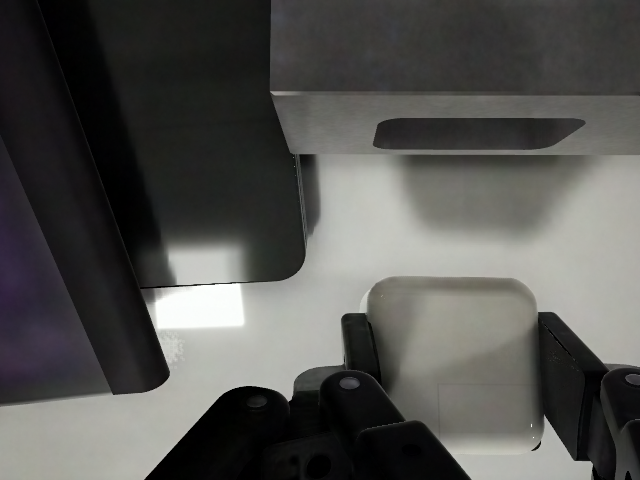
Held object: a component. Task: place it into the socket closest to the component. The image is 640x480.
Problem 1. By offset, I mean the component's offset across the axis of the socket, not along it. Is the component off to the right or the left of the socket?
It's off to the left.
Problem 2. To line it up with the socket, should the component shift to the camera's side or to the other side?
the camera's side
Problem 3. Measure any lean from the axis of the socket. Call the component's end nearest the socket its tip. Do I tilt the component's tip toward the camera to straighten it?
Yes.
